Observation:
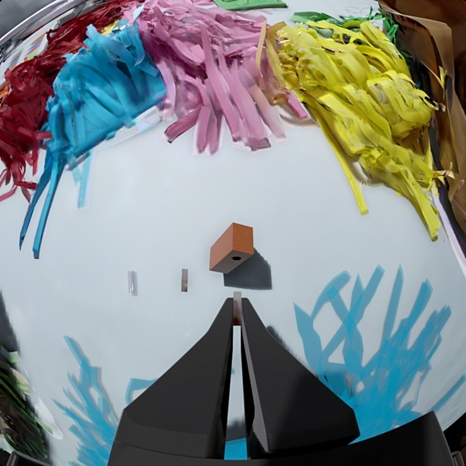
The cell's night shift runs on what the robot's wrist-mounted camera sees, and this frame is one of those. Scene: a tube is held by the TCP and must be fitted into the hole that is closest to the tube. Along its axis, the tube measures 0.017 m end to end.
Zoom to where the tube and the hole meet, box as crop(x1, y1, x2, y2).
crop(170, 220, 300, 350)
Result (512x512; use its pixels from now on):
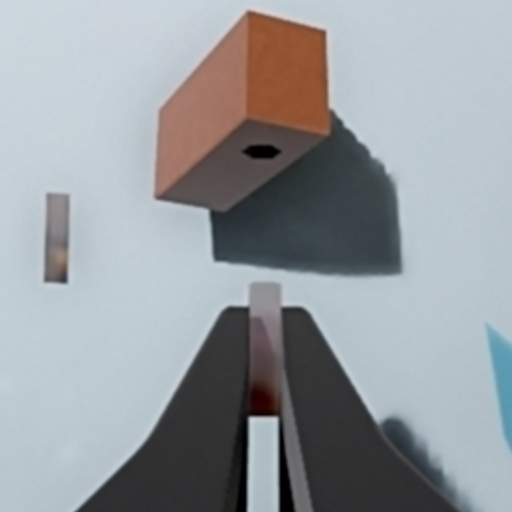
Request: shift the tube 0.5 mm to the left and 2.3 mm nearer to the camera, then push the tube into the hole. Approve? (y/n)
No. That move goes the wrong way. Tilt the tube's back end 6 degrees nearer to the camera, pivoting on its leading end. Move the tube 0.5 mm to the left and 2.3 mm further from the camera. Then push it straight in.
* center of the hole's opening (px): (261, 151)
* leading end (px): (264, 284)
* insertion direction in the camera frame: [0.01, -0.87, 0.50]
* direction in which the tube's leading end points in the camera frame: [0.01, -0.92, 0.40]
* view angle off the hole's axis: 67 degrees
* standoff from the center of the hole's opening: 19.3 mm
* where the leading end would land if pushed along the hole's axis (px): (265, 145)
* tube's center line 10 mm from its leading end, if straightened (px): (264, 361)
